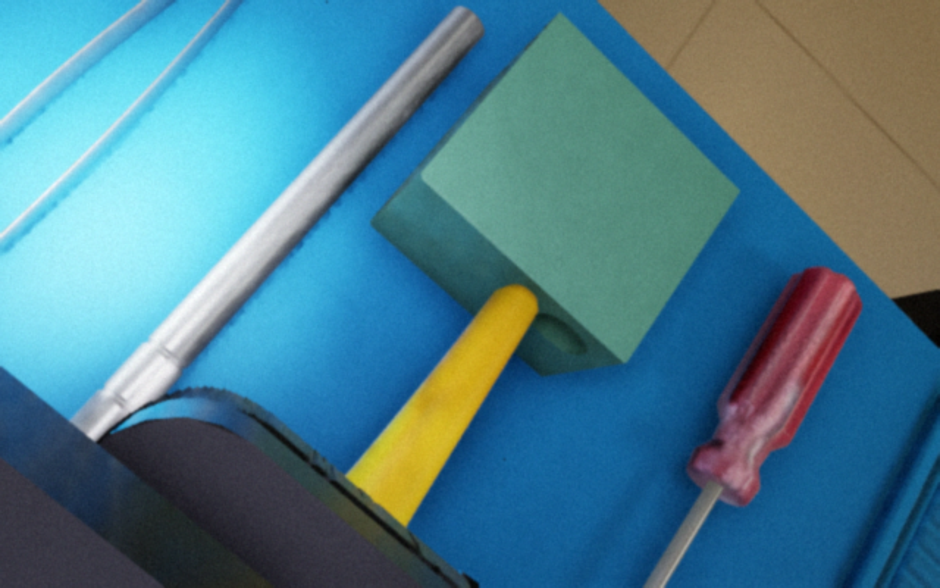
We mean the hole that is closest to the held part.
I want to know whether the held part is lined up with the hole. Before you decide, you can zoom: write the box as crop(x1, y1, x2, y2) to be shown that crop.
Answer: crop(340, 110, 670, 440)
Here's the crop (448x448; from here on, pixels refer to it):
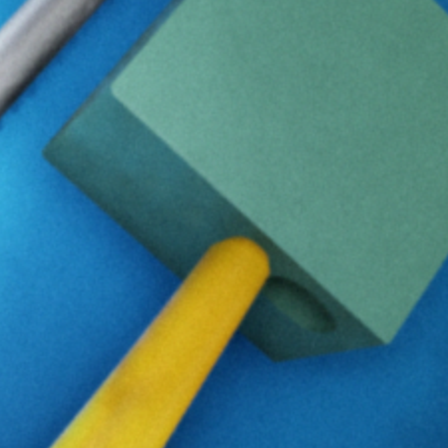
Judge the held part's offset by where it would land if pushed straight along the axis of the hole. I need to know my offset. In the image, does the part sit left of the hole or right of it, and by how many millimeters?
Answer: Left of it, 8.5 mm
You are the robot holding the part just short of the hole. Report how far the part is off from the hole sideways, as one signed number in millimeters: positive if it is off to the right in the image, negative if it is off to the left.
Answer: -8.5 mm
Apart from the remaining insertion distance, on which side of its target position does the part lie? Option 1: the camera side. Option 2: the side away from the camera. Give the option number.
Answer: 1
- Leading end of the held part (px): (249, 250)
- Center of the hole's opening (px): (297, 304)
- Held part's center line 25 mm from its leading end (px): (123, 419)
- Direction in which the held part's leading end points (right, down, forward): [0.57, -0.73, 0.37]
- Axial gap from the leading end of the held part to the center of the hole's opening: 1.1 mm
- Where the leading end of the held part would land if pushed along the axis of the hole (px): (254, 243)
